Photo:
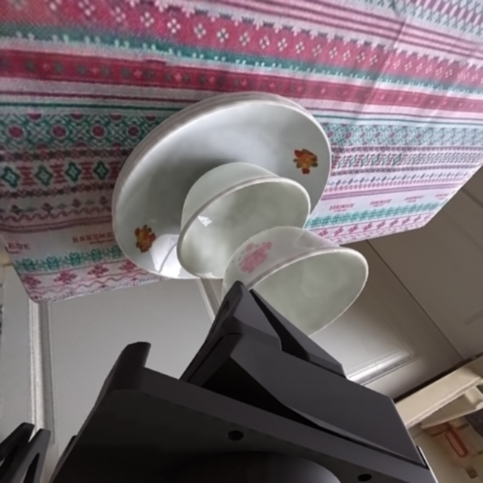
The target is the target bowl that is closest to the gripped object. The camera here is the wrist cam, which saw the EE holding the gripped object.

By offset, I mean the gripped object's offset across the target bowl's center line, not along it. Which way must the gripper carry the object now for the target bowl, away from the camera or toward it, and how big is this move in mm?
Toward the camera, 15.1 mm.
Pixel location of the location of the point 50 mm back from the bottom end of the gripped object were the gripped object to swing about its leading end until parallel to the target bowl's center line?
(294, 308)
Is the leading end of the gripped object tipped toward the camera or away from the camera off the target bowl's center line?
away
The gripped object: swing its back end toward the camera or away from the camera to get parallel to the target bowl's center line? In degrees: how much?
away, 7.5°
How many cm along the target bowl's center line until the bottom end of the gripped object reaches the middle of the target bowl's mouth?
1.10 cm
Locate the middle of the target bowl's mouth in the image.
(247, 235)
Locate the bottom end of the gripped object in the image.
(263, 253)
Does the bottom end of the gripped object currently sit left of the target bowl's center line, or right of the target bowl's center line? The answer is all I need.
right
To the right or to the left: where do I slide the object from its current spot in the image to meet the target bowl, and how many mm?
To the left, 4.3 mm
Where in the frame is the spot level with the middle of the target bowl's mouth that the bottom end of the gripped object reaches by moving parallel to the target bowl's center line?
(257, 242)
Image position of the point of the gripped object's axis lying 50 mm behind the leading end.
(294, 304)
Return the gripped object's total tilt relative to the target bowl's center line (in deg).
7.6°
